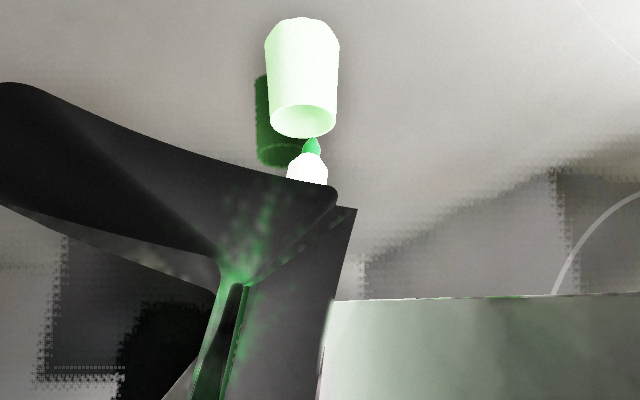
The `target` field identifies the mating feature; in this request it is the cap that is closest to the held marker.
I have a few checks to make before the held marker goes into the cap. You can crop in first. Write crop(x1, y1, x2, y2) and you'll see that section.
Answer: crop(230, 50, 360, 180)
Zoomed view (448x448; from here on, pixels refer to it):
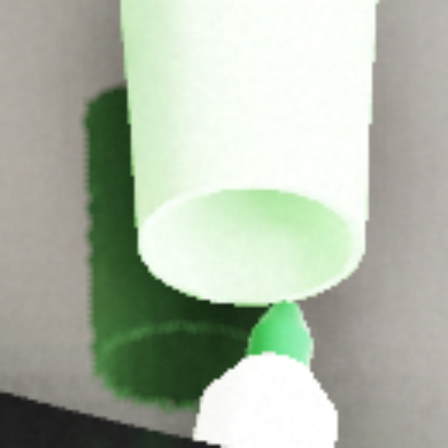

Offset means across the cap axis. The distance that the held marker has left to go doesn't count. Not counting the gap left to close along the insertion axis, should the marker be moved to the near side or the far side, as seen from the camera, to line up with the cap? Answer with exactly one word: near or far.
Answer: near

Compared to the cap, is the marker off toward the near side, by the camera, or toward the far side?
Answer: Toward the far side, 3.3 mm.

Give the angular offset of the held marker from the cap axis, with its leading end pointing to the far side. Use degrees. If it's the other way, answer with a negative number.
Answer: 7.2
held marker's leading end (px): [286, 305]
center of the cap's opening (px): [252, 247]
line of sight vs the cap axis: 57.6°
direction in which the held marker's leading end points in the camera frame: [0.13, -0.87, 0.47]
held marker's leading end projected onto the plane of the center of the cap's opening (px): [286, 272]
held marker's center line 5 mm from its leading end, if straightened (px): [288, 369]
